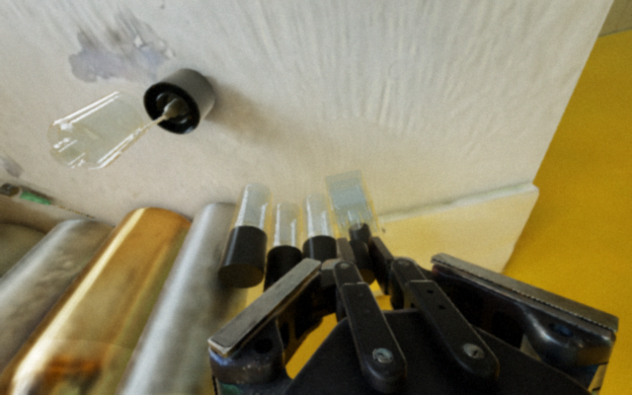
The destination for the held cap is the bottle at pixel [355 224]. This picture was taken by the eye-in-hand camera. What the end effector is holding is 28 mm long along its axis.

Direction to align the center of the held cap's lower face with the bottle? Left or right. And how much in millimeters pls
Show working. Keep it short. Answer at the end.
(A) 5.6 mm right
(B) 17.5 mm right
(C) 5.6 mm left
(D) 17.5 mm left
Leading end at (354, 249), bottle at (355, 224)
Gap along the axis ≈ 18.0 mm
Pushed straight on, it lands at (349, 231)
Its miss has a component of 7.1 px left
Scale that way ≈ 1.26 px/mm
Offset = 7.1 / 1.26 = 5.6 mm
Final answer: A
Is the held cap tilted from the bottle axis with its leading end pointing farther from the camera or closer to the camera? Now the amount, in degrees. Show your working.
If it were straight, the held cap would be seen about 53° from end-on
It's seen about 46° from end-on
Its rear end leans 53 - 46 = 7° closer to the camera, so its leading end points farther from the camera
Final answer: Farther, 7 degrees
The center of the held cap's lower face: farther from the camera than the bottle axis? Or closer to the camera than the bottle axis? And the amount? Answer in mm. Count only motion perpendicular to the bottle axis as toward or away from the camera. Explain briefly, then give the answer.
Leading end at (354, 249), bottle at (355, 224)
Gap along the axis ≈ 18.0 mm
Pushed straight on, it lands at (349, 231)
Its miss has a component of 4.9 px farther from the camera
Scale that way ≈ 0.84 px/mm
Offset = 4.9 / 0.84 = 5.8 mm
Final answer: Farther, 5.8 mm
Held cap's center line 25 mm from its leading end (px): (360, 276)
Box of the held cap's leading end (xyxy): [341, 239, 366, 258]
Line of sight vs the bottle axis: 48 degrees
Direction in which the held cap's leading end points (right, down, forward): [-0.04, -0.53, 0.85]
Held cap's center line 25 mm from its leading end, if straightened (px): (361, 278)
